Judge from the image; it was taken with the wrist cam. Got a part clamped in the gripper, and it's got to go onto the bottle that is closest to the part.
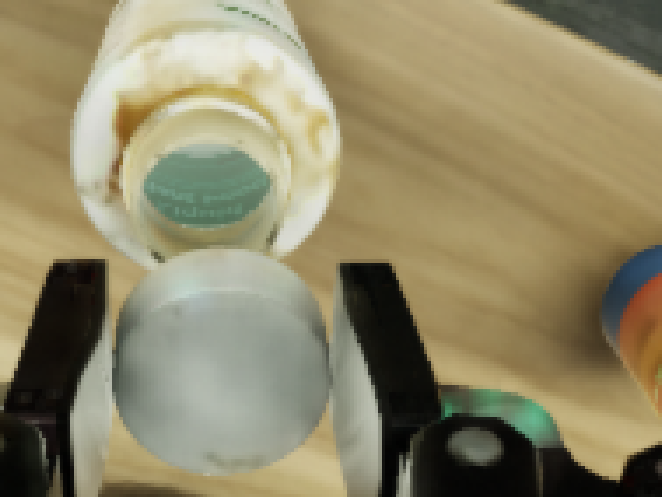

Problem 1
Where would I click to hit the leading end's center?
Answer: (220, 342)
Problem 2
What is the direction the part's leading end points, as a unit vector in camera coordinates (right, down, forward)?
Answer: [0.05, -0.32, 0.94]
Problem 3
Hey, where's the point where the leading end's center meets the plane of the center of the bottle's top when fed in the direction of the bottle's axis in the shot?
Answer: (218, 287)
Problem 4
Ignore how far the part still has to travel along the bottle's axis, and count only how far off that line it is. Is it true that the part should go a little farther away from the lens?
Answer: No
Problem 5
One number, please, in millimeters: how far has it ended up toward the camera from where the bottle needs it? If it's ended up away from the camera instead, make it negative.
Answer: -12 mm
